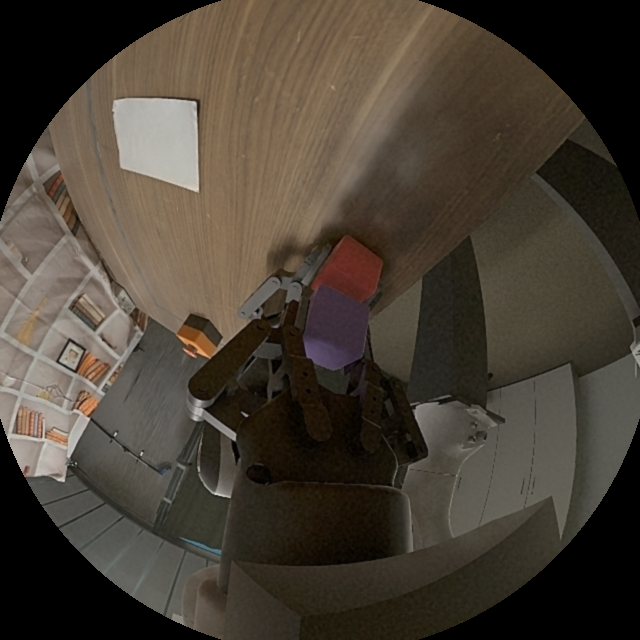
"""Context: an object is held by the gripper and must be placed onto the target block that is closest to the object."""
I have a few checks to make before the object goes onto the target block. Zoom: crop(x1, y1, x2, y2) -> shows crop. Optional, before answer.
crop(260, 240, 420, 400)
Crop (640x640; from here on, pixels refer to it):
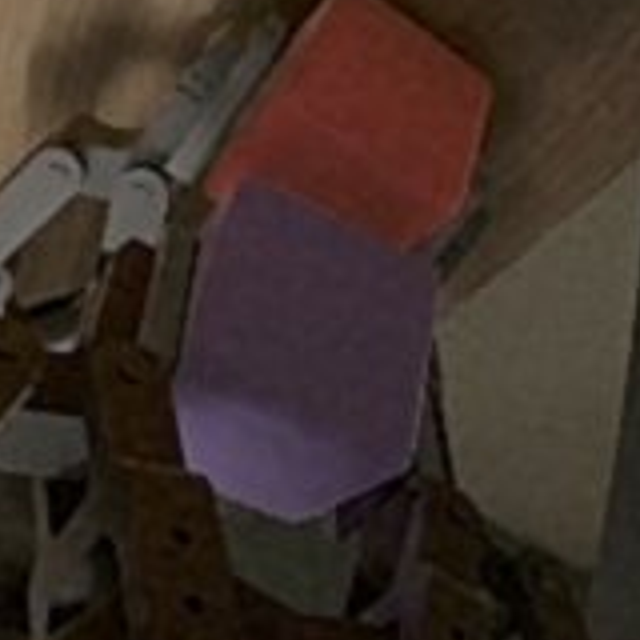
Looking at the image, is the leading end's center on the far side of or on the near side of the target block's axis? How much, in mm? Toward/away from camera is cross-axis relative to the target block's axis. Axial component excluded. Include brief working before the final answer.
Leading end at (297, 267), target block at (323, 204)
Gap along the axis ≈ 17.3 mm
Pushed straight on, it lands at (323, 203)
Its miss has a component of 0.4 px to the near side
Scale that way ≈ 3.14 px/mm
Offset = 0.4 / 3.14 = 0.1 mm
Final answer: 0.1 mm to the near side
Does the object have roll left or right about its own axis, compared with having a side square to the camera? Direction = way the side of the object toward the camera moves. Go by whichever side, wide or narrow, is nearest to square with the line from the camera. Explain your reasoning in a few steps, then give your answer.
Across its leading end, its midline runs from (203, 222) to (386, 310)
Square to the camera, that would run from (195, 241) to (400, 294)
So it's rolled about 19° right
Final answer: Right
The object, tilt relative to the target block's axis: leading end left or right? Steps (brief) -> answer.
Leading end at (297, 267)
30 mm back along its center line: (263, 403)
If it were straight, that would be at (245, 397)
The difference has a component of 19.0 px right
At about 5.7 px/mm, that's 19.0 / 5.7 = 3.3 mm
Its back end leans asin(3.3 / 30) = 6° that way, so its leading end points left
Final answer: Left
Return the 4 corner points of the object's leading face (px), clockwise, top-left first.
(247, 164), (445, 265), (337, 349), (166, 270)
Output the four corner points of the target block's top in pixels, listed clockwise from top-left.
(289, 95), (460, 214), (349, 292), (199, 196)
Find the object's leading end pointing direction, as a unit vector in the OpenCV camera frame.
[0.24, -0.82, 0.51]
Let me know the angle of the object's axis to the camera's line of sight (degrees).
55
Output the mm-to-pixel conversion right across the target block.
4.9
